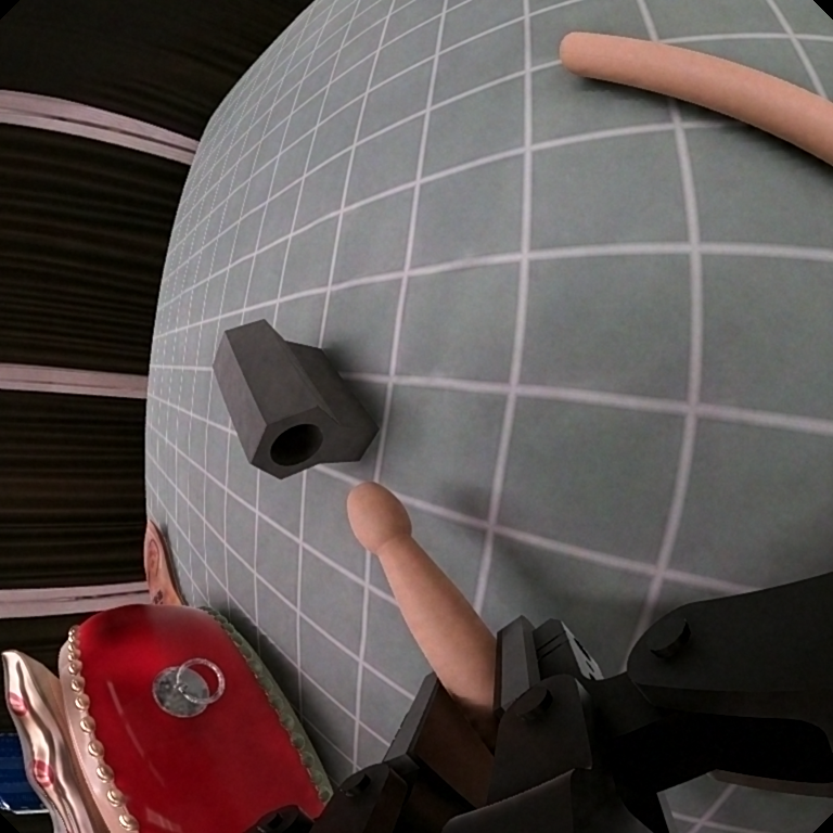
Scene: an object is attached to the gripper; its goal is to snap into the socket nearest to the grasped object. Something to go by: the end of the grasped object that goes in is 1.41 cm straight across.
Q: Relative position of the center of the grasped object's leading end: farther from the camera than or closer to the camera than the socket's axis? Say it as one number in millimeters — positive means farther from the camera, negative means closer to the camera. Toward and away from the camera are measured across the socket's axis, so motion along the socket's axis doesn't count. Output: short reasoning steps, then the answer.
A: Leading end at (360, 487), socket at (297, 445)
Gap along the axis ≈ 28.6 mm
Pushed straight in, it lands at (314, 416)
Its miss has a component of 16.8 px closer to the camera
Scale that way ≈ 2.08 px/mm
Offset = 16.8 / 2.08 = 8.1 mm
Answer: -8.1
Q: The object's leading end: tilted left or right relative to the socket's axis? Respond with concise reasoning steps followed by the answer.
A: Leading end at (360, 487)
50 mm back along its center line: (468, 659)
If it were straight, that would be at (478, 652)
The difference has a component of 11.9 px left
At about 4.61 px/mm, that's 11.9 / 4.61 = 2.6 mm
Its rear end leans asin(2.6 / 50) = 3° that way, so its leading end points right
Answer: right
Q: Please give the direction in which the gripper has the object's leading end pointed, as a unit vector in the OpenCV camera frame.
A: [-0.51, -0.68, 0.53]
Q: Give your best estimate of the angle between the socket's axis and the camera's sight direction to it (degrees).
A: 52 degrees
